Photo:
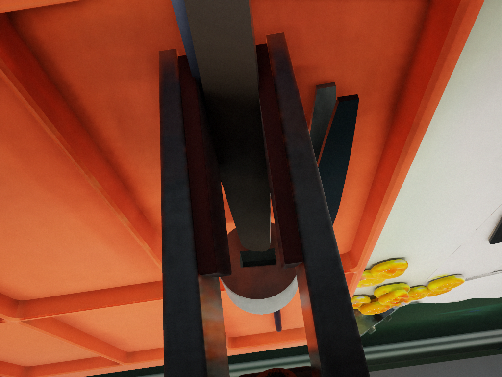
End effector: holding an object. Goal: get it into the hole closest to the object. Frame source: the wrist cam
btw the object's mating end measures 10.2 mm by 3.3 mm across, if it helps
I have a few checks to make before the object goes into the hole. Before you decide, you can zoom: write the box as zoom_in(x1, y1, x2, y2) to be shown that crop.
zoom_in(210, 210, 310, 310)
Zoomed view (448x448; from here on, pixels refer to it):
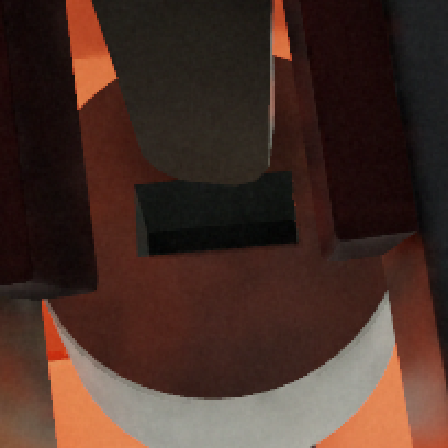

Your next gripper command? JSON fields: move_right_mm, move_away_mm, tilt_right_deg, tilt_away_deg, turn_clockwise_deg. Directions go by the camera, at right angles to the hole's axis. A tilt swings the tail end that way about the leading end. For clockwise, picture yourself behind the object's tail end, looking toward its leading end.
{"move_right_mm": -0.5, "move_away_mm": 0.1, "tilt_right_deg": 0, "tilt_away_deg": 0, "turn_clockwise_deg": -11}
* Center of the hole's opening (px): (215, 213)
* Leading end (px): (211, 163)
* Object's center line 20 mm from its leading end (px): (188, 41)
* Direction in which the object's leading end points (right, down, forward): [0.09, 0.55, 0.83]
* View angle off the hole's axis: 23°
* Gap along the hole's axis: 9.8 mm
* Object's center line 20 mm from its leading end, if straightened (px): (190, 43)
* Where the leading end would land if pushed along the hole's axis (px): (220, 212)
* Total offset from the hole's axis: 0.5 mm
